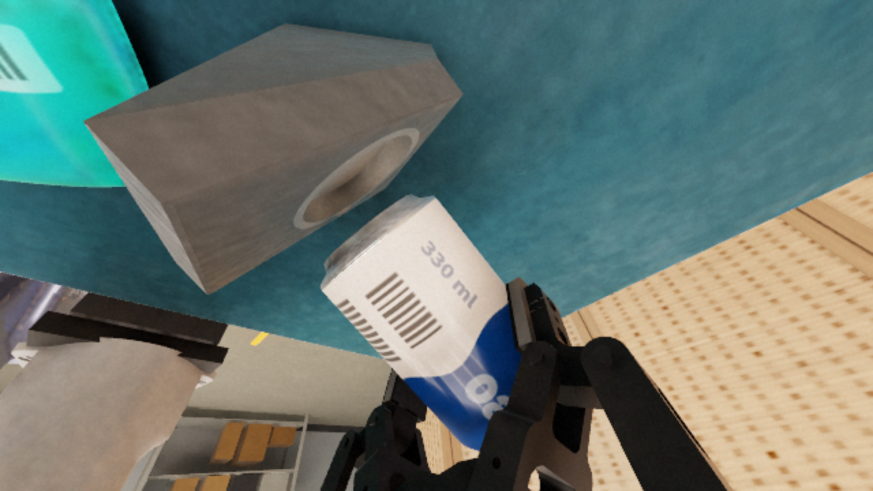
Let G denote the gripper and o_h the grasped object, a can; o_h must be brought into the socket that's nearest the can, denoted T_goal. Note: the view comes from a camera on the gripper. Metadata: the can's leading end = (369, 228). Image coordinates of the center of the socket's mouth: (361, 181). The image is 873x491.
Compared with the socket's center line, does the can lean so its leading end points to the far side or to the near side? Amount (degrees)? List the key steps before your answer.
Leading end at (369, 228)
50 mm back along its center line: (437, 308)
If it were straight, that would be at (437, 309)
The difference has a component of 0.2 px to the far side
At about 0.63 px/mm, that's 0.2 / 0.63 = 0.3 mm
Its rear end leans asin(0.3 / 50) = 0° that way
Answer: 0 degrees

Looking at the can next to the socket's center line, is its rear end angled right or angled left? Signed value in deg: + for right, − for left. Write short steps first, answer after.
Leading end at (369, 228)
50 mm back along its center line: (437, 308)
If it were straight, that would be at (437, 309)
The difference has a component of 0.5 px right
At about 2.09 px/mm, that's 0.5 / 2.09 = 0.2 mm
Its rear end leans asin(0.2 / 50) = 0° that way
Answer: 0

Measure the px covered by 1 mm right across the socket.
2.0

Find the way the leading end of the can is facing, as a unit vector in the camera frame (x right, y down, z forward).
[-0.63, -0.77, -0.12]

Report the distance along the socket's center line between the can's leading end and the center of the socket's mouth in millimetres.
21.9 mm

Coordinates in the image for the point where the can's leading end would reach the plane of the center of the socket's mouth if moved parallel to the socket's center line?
(337, 190)
